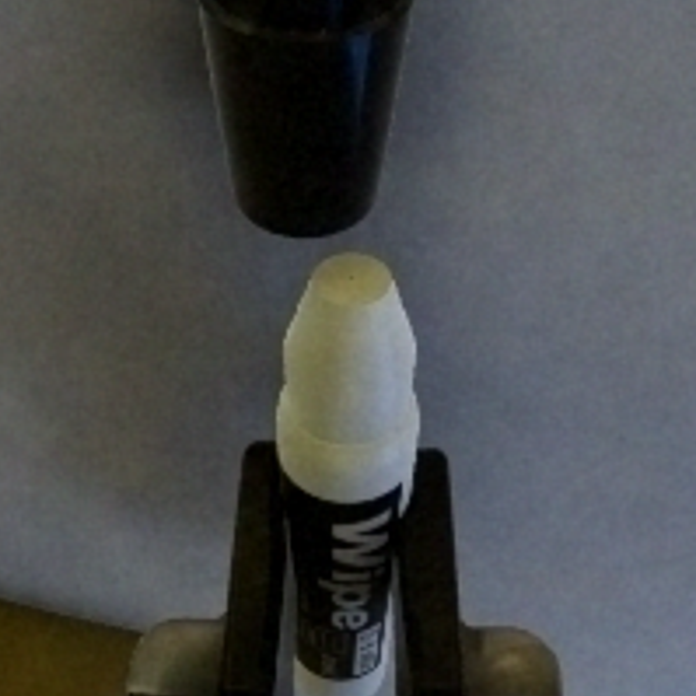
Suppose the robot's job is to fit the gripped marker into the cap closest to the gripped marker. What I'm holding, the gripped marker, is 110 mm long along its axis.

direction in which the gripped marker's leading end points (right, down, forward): [0.01, -0.84, -0.54]

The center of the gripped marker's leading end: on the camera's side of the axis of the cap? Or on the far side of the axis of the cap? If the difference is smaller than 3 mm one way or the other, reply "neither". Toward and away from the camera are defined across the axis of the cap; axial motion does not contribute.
camera's side

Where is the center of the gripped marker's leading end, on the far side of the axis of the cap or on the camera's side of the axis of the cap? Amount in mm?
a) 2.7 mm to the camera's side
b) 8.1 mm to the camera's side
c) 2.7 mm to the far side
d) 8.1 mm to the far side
b
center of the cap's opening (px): [305, 186]

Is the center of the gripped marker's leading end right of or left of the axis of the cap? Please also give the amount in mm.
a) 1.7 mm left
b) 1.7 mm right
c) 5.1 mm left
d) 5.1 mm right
d

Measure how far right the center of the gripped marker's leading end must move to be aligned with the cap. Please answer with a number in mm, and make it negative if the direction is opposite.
-5.1

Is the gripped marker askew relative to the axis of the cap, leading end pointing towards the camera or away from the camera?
away

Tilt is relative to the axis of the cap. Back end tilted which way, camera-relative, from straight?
Toward the camera.
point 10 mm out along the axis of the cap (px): [304, 254]
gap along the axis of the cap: 5.0 mm
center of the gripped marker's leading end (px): [352, 278]
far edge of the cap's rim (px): [308, 143]
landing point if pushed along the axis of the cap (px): [354, 243]
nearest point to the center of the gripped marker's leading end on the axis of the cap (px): [305, 222]
